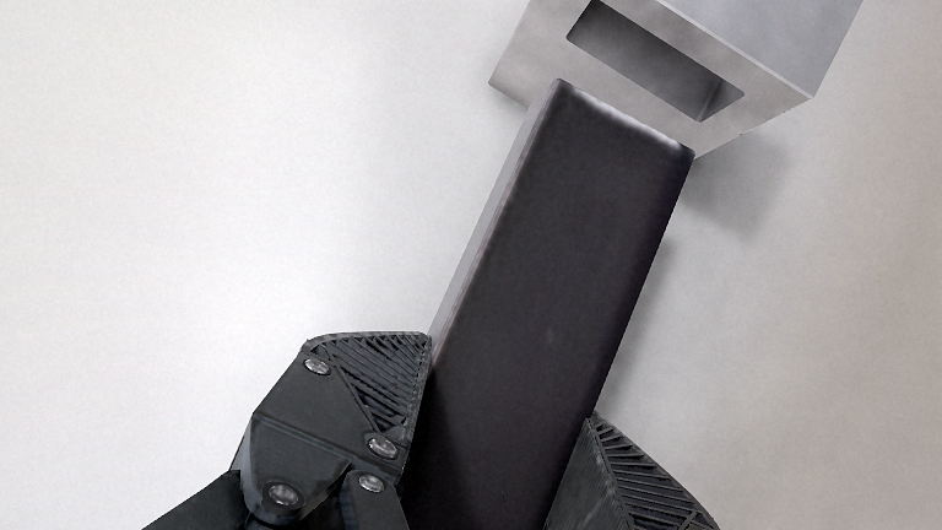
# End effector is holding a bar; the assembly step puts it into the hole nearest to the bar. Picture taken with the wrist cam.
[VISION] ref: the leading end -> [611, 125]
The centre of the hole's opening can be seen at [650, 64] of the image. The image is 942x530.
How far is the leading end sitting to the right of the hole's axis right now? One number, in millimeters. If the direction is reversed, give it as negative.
-1.2

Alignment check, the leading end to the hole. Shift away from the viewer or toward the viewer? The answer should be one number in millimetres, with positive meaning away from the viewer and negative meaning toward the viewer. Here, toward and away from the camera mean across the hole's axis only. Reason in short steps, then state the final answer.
Leading end at [611, 125], hole at [650, 64]
Gap along the axis ≈ 14.3 mm
Pushed straight in, it lands at [636, 81]
Its miss has a component of 21.5 px away from the viewer
Scale that way ≈ 1.94 px/mm
Offset = 21.5 / 1.94 = 11.1 mm
Final answer: -11.1

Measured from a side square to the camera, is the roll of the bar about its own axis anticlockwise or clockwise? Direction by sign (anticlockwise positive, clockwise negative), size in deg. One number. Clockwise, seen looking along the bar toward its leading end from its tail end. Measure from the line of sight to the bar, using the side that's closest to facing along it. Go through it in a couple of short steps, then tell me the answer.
Across its leading end, its midline runs from [543, 89] to [677, 161]
Square to the camera, that would run from [539, 97] to [685, 155]
So it's rolled about 15° clockwise
Final answer: -15

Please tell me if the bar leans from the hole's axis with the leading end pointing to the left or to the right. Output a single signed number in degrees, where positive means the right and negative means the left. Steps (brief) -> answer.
Leading end at [611, 125]
50 mm back along its center line: [538, 297]
If it were straight, that would be at [520, 289]
The difference has a component of 19.2 px to the right
At about 3.98 px/mm, that's 19.2 / 3.98 = 4.8 mm
Its tail end leans asin(4.8 / 50) = 6° that way, so its leading end points to the left
Final answer: -6

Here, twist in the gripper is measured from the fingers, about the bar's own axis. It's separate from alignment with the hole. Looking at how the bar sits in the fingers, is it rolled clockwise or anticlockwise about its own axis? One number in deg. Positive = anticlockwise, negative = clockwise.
-5

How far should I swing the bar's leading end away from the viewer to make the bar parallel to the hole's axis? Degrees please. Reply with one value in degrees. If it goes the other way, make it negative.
-1

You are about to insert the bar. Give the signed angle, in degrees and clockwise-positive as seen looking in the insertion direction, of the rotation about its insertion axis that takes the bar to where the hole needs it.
-3°

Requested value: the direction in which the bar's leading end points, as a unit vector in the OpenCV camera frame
[0.40, -0.90, 0.17]

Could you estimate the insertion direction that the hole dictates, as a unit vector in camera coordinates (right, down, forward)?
[0.49, -0.86, 0.15]
